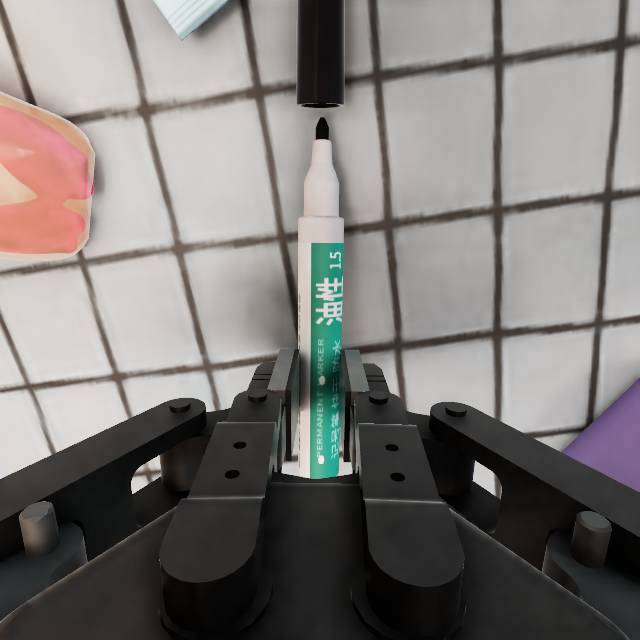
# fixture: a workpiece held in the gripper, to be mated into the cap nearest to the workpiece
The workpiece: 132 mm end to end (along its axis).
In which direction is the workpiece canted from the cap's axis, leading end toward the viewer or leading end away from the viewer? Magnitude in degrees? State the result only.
10° away
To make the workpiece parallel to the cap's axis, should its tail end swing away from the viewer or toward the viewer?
away
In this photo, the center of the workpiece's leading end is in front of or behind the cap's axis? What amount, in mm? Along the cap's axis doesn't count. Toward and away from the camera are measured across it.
Hard to tell from this view: probably between 3 mm in front and 9 mm behind. A closer look or another angle would help.
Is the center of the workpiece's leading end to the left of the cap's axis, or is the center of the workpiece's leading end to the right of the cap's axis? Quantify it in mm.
1 mm right
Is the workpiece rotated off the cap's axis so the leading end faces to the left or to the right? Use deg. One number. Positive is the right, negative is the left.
0
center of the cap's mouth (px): [320, 105]
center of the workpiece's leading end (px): [322, 117]
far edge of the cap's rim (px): [320, 107]
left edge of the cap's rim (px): [301, 105]
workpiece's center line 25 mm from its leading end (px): [321, 198]
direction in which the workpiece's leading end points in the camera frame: [0.01, -0.99, -0.17]
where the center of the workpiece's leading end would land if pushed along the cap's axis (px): [322, 106]
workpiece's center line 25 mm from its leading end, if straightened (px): [322, 198]
